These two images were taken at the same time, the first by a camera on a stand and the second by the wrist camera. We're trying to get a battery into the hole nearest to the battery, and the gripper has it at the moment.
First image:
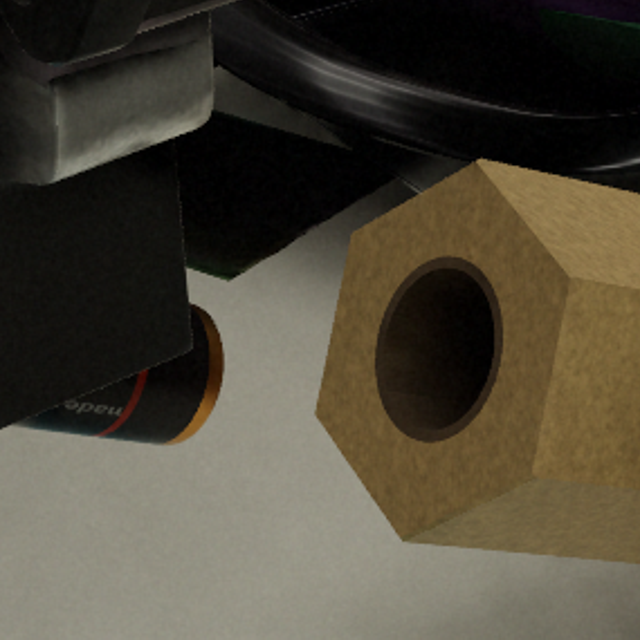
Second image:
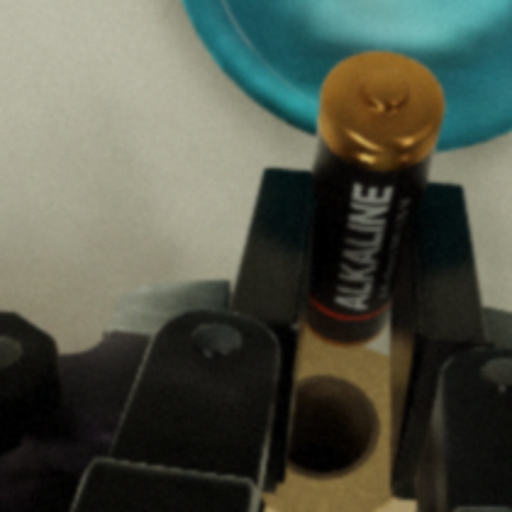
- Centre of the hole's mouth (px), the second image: (323, 426)
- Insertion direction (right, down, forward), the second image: [-0.06, 0.69, 0.72]
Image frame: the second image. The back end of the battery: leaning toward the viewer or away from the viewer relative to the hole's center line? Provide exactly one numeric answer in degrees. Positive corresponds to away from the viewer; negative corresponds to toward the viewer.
-0.5
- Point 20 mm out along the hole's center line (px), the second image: (331, 377)
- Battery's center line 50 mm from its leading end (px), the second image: (384, 86)
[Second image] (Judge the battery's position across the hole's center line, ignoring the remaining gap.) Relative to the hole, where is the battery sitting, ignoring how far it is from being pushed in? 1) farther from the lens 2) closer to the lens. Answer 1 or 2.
1
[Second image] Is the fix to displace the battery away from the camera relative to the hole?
No
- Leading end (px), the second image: (345, 308)
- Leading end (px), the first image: (183, 375)
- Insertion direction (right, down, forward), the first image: [0.68, 0.18, 0.71]
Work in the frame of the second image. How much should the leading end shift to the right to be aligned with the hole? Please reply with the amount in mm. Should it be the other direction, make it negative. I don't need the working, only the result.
-0.4
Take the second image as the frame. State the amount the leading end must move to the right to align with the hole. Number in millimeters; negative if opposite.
-0.4
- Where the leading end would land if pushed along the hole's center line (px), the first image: (410, 406)
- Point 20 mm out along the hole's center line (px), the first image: (291, 325)
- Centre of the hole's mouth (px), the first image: (437, 348)
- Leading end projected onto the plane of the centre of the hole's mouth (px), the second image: (331, 391)
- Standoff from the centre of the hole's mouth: 30.1 mm
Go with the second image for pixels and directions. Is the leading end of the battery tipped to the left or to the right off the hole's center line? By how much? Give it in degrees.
Left, 0.4 degrees
